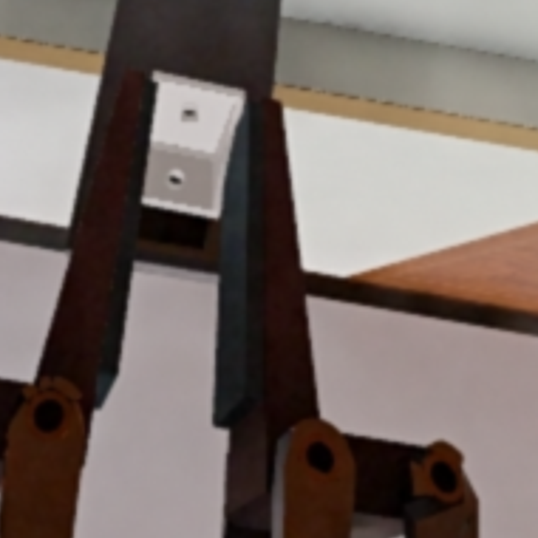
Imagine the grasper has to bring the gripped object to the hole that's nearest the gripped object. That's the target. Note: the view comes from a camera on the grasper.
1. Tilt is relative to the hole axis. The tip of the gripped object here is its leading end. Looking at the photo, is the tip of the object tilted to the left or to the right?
To the left.
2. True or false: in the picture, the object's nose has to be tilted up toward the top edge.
True
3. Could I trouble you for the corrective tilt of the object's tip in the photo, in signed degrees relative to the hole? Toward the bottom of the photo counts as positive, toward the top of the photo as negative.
-24°
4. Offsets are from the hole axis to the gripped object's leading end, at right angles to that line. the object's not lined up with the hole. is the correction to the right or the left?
to the right
